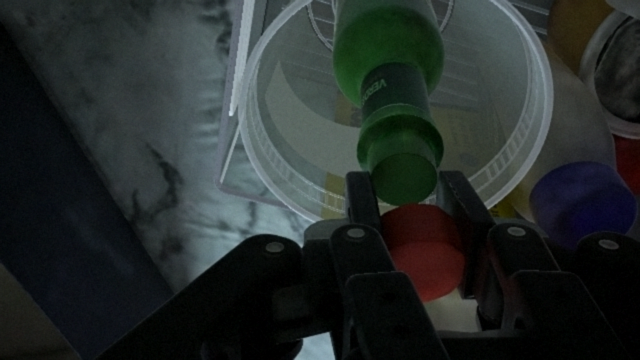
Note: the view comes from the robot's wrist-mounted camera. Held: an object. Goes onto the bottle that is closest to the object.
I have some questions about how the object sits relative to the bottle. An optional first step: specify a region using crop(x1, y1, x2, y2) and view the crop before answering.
crop(280, 130, 510, 360)
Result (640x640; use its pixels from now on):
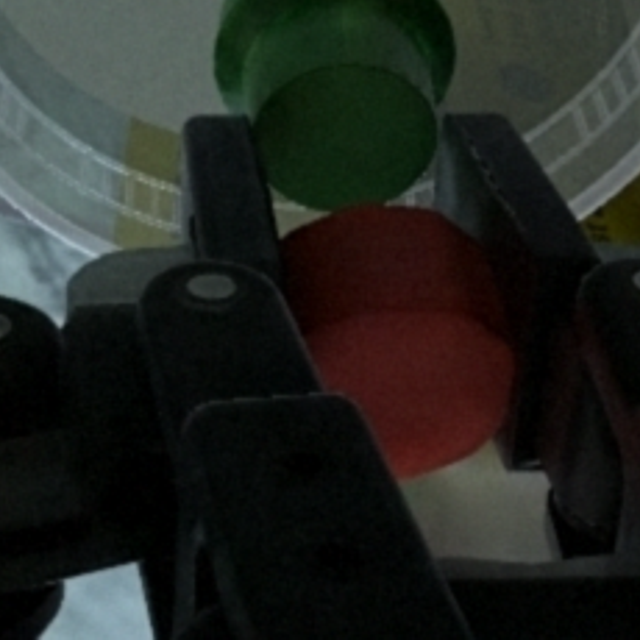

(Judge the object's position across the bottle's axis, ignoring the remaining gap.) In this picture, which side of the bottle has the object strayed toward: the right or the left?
It has strayed toward the right.

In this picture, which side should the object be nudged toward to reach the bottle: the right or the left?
It should be nudged toward the left.

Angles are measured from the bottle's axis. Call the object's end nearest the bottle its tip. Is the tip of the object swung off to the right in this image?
No.

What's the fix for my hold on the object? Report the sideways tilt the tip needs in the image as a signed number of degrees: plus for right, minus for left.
5°

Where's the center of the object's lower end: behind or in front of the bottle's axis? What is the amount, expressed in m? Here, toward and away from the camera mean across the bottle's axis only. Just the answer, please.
Behind, 0.0030 m

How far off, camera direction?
3.0 mm too far from the camera.

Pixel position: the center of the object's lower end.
(368, 293)

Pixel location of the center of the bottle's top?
(343, 142)

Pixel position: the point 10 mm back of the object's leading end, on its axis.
(385, 365)

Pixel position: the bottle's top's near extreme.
(334, 64)

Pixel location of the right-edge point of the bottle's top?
(439, 131)

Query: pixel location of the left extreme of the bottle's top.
(249, 152)

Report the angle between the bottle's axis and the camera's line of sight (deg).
37°

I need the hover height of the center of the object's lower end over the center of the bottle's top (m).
0.0210 m

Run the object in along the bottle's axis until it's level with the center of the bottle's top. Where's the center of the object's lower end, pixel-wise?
(352, 163)

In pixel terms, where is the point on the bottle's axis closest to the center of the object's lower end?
(357, 272)

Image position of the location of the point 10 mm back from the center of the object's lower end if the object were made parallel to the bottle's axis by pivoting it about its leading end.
(376, 366)
